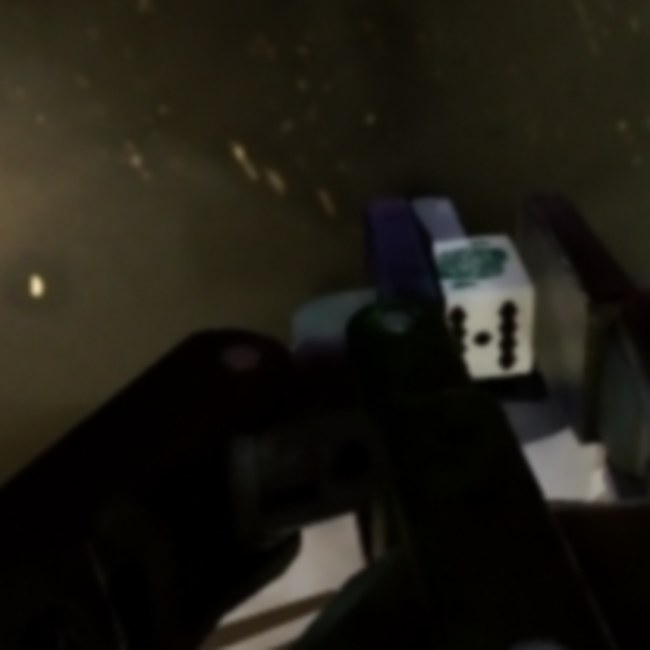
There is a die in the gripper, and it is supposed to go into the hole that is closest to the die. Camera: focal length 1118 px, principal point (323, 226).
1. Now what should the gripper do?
Turn the die 4° clockwise, as seen from its back end. Then guide it straight in.
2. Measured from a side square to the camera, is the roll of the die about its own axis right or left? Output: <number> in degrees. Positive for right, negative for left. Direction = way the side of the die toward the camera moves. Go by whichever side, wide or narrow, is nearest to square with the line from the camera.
14
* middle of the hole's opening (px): (471, 362)
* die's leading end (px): (470, 349)
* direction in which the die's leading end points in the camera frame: [0.05, 0.86, 0.51]
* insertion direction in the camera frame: [0.02, 0.86, 0.51]
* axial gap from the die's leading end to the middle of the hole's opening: 2.4 mm
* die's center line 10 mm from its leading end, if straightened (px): (472, 296)
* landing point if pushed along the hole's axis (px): (469, 361)
